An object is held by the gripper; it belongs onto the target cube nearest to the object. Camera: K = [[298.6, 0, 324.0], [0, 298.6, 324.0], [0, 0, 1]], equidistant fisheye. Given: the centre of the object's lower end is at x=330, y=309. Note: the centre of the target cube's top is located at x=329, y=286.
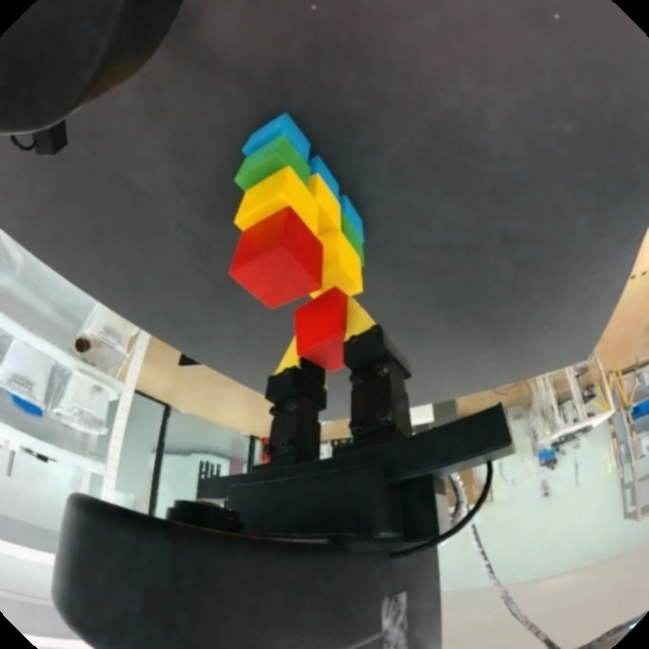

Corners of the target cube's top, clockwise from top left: x=293, y=279, x=339, y=261, x=363, y=292, x=320, y=306
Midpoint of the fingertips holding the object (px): x=336, y=320
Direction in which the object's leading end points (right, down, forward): [-0.10, -0.82, 0.57]
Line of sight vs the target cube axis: 49 degrees
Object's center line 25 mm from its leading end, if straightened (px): x=330, y=347
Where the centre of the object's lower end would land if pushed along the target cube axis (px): x=330, y=290
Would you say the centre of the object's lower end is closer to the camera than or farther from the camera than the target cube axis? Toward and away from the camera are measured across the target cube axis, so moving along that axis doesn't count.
Farther
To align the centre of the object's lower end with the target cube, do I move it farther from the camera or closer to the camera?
Closer
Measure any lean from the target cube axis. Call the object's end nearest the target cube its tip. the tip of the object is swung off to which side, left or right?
left
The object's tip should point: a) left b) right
b
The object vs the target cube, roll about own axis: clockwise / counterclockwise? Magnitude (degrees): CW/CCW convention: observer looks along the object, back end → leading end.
Counterclockwise, 8 degrees
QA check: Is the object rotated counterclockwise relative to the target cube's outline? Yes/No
Yes
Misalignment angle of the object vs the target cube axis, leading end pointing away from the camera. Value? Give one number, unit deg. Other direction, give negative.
1
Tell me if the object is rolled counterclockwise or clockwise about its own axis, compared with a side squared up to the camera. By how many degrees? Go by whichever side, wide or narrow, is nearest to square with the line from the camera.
Counterclockwise, 33 degrees
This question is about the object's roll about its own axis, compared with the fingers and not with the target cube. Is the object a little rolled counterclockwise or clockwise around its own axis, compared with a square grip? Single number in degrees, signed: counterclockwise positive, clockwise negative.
0
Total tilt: 7 degrees
